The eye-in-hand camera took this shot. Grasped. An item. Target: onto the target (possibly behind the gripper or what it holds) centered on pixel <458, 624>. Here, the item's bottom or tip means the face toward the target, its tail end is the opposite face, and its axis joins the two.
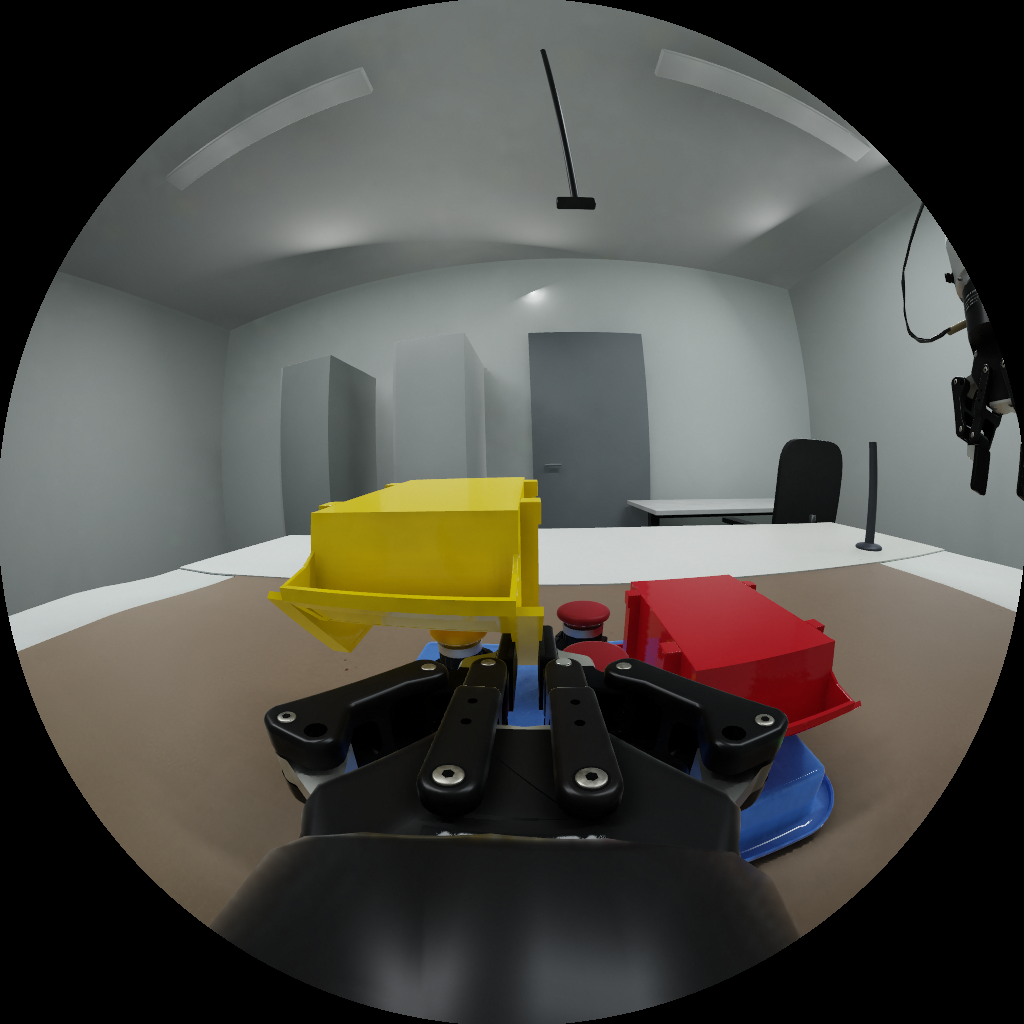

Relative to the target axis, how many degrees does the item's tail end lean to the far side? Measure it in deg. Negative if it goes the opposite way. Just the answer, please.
-4
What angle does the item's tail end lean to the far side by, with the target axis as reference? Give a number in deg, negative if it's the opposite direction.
-4
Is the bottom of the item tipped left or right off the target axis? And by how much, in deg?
0 deg
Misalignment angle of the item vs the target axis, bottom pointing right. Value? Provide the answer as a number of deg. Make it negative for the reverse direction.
0
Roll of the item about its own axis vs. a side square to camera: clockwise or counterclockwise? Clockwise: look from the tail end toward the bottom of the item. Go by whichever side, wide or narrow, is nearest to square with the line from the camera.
clockwise
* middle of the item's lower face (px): (455, 602)
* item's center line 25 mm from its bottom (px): (452, 567)
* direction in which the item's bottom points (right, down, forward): [0.02, 0.98, 0.19]
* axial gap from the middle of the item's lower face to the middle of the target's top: 14.9 mm
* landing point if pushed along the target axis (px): (457, 623)
